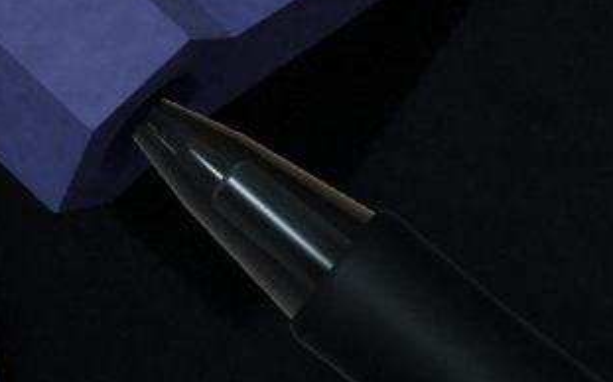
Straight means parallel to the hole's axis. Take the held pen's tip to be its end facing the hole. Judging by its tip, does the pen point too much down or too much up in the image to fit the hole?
down

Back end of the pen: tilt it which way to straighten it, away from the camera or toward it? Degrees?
Toward the camera, 9°

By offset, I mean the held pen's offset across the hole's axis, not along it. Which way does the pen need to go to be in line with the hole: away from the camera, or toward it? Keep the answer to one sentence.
It needs to go away from the camera.

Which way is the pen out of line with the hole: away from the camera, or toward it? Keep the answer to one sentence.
It is out of line toward the camera.

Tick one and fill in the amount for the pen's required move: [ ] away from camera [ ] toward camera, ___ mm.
Away from camera, 4.9 mm
